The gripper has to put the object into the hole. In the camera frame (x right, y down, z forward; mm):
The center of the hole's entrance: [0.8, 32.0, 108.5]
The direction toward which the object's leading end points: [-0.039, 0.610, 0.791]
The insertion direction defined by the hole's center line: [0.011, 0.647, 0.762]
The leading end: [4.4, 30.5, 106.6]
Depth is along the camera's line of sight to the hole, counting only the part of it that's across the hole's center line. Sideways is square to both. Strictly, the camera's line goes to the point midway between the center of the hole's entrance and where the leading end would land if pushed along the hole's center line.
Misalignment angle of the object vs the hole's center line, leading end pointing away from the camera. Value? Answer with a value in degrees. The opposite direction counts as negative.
3

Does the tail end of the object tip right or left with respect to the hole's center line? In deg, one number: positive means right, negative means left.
3

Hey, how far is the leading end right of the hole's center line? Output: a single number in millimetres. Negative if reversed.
3.7
